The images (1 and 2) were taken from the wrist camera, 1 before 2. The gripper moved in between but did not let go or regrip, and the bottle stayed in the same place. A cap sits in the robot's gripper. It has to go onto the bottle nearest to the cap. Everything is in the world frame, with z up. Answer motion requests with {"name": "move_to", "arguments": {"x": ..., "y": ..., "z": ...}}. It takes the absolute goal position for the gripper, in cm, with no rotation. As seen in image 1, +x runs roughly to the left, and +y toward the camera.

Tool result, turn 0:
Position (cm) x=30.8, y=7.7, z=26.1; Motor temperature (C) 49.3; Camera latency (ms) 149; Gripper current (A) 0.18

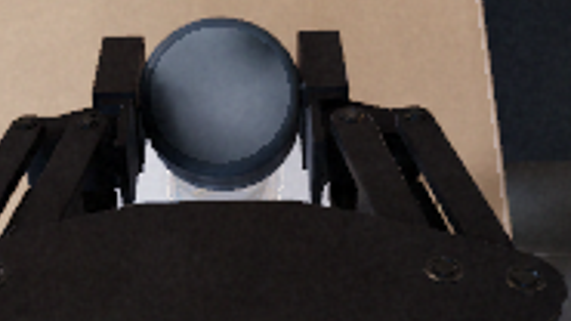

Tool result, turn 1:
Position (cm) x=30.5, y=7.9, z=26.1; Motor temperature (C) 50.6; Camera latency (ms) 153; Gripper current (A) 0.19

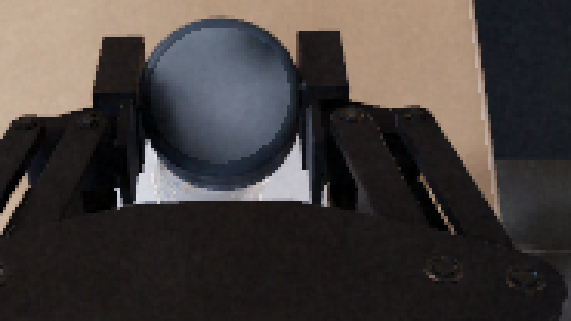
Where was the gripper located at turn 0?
x=30.8, y=7.7, z=26.1
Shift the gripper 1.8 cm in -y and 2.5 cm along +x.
{"name": "move_to", "arguments": {"x": 33.0, "y": 6.1, "z": 26.1}}
